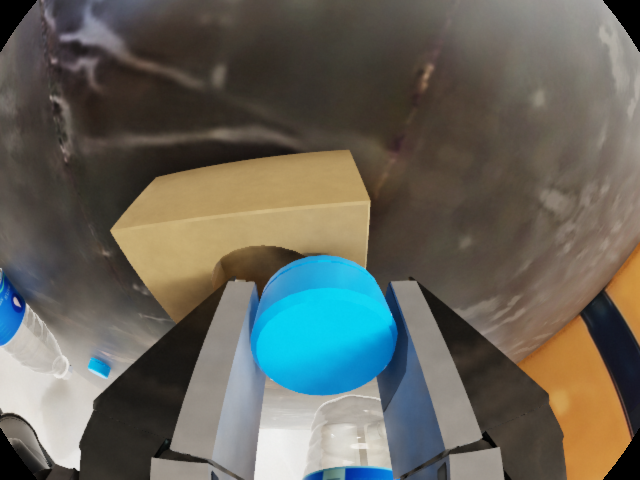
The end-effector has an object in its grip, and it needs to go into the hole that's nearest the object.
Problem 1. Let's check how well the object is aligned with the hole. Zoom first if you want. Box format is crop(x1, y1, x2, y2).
crop(140, 80, 480, 420)
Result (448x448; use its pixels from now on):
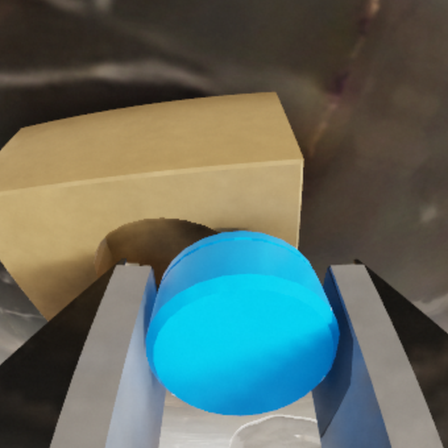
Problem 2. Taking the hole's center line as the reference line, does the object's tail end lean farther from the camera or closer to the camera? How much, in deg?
closer, 21°
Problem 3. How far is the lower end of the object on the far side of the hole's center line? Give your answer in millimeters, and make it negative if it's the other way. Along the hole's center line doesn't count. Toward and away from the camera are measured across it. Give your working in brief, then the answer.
Leading end at [239, 304], hole at [170, 276]
Gap along the axis ≈ 7.2 mm
Pushed straight in, it lands at [237, 274]
Its miss has a component of 4.8 px closer to the camera
Scale that way ≈ 3.13 px/mm
Offset = 4.8 / 3.13 = 1.5 mm
Answer: -1.5
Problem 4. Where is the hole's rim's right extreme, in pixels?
[249, 279]
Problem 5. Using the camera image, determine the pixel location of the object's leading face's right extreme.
[317, 305]
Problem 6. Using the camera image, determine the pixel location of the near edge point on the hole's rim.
[166, 217]
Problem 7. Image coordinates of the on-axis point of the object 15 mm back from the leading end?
[244, 361]
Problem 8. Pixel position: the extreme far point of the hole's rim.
[174, 318]
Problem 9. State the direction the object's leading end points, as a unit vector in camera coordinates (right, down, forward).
[-0.04, -0.33, 0.94]
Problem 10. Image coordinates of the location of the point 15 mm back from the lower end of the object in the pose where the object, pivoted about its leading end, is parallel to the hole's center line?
[244, 380]
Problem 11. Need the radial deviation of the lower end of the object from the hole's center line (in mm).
13.4 mm
